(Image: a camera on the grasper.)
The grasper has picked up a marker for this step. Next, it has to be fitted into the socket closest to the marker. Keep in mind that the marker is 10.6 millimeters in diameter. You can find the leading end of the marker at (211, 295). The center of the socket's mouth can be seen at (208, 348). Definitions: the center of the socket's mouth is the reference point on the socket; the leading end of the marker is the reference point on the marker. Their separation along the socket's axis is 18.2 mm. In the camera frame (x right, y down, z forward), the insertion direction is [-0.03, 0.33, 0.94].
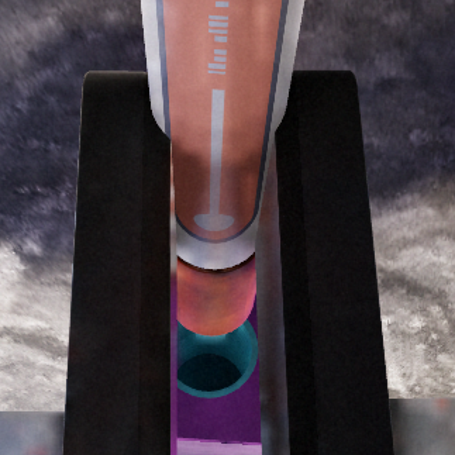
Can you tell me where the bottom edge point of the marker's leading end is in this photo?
(211, 337)
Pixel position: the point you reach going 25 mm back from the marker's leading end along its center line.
(214, 215)
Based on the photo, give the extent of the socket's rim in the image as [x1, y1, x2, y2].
[165, 307, 251, 391]
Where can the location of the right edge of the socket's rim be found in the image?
(251, 349)
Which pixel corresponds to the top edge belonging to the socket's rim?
(209, 307)
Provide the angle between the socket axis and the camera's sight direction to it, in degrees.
14
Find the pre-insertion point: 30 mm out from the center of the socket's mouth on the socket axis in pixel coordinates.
(209, 281)
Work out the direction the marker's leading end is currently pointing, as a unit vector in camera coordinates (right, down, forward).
[-0.03, 0.34, 0.94]
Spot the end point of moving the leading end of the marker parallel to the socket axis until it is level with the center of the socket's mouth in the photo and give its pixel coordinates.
(210, 334)
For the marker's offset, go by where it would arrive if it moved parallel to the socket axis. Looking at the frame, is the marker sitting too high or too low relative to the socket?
Too high
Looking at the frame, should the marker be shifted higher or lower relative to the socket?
Lower
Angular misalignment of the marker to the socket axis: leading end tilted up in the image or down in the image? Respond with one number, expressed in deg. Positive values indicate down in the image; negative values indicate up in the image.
1
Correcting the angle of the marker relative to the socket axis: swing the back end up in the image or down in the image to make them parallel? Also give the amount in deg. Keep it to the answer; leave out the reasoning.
1° down
